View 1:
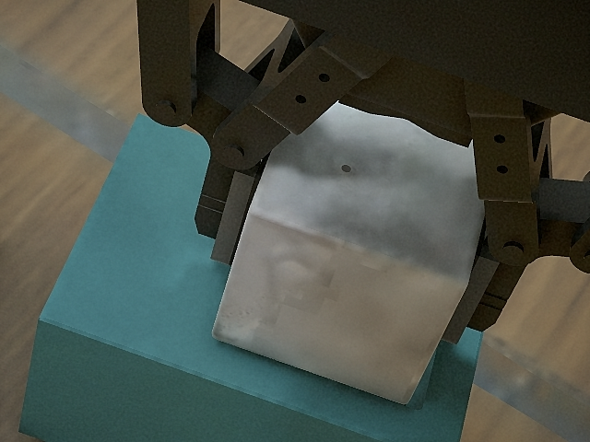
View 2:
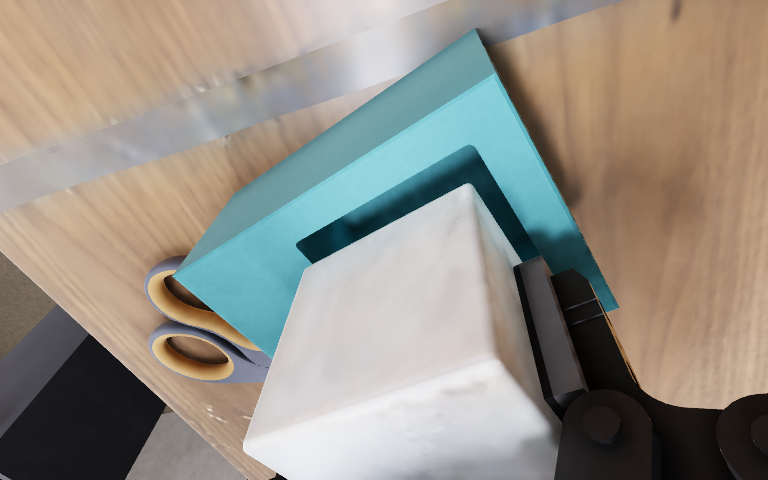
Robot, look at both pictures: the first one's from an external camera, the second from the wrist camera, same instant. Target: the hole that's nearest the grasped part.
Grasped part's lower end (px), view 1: (332, 296)
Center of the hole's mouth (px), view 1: (342, 294)
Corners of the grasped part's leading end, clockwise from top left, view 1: (264, 193), (446, 256), (406, 408), (209, 339)
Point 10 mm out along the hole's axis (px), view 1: (351, 271)
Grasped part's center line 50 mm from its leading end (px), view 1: (379, 176)
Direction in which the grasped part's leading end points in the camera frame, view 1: [-0.21, 0.62, 0.75]
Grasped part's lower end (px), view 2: (431, 291)
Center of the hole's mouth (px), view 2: (430, 270)
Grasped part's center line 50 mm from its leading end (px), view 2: (433, 466)
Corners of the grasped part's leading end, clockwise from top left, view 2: (303, 267), (470, 178), (557, 314), (405, 368)
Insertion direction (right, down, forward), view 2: [0.09, -0.58, 0.81]
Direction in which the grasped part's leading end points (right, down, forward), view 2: [0.08, -0.60, 0.79]
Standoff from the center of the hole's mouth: 3.2 mm
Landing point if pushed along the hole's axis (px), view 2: (431, 283)
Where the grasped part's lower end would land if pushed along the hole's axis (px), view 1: (329, 303)
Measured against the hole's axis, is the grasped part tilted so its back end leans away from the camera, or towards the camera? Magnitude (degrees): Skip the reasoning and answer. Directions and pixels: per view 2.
Away, 1 deg
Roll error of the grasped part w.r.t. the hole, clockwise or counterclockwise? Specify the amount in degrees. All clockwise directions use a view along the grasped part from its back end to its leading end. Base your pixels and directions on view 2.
0 deg
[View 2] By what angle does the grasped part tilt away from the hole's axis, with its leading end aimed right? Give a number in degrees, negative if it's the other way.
0
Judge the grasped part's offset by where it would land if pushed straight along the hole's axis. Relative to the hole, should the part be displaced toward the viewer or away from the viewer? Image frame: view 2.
Toward the viewer
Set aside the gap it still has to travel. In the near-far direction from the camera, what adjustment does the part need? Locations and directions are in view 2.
Move it nearer the camera.
